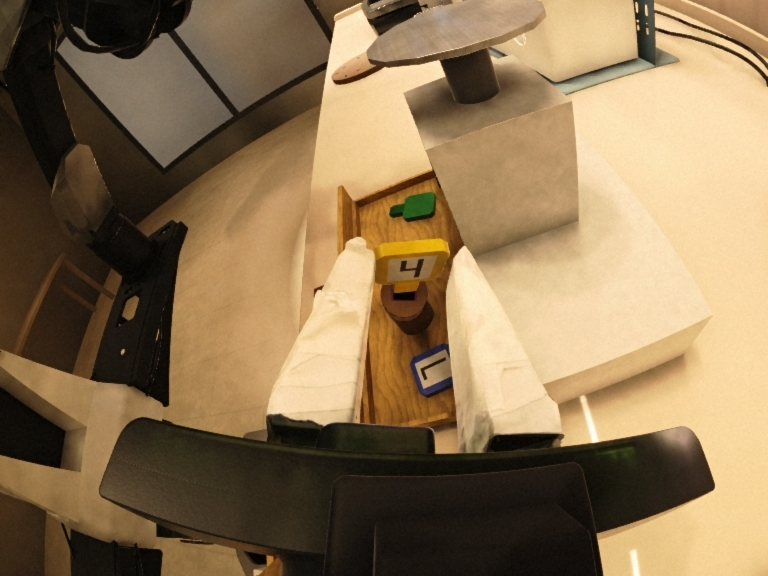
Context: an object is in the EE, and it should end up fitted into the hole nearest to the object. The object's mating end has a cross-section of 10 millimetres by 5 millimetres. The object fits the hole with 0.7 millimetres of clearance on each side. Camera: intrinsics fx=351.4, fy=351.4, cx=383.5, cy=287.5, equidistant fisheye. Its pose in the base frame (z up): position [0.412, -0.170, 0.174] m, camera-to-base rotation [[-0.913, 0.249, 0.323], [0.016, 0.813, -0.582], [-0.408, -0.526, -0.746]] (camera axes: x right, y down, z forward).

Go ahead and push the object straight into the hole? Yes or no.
No. Tilt the object's rear end 3.9° left and 11.7° toward the bottom of the picture, pivoting on its leading end. Turn it 9.1° clockwise, as seen from its rear end. Move the object 2.1 mm toward the top of the picture. Then slide it straight in.
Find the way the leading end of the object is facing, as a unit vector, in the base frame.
[0.42, -0.24, -0.88]
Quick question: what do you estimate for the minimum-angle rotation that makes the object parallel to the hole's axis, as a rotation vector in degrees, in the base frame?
[-10, 4, -6]
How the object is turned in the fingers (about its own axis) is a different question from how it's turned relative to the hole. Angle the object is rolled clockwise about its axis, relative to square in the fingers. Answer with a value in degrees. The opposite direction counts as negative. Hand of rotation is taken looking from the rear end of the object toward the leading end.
-9.6
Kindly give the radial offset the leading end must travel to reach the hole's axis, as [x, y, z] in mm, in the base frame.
[-0.8, -1.9, 0.7]
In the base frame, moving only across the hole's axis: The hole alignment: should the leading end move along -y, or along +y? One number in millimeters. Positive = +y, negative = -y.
-1.9
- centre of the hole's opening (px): [404, 293]
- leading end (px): [404, 289]
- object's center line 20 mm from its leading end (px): [408, 270]
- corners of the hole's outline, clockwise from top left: [393, 287], [415, 288], [414, 300], [392, 299]
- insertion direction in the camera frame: [0.04, 0.17, 0.98]
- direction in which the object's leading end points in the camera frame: [-0.03, 0.37, 0.93]
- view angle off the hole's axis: 8.9°
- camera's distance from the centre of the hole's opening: 18.1 cm
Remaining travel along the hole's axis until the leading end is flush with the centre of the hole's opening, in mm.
Unclear from nearly end-on: about 14 to 33 mm. A side view would help.
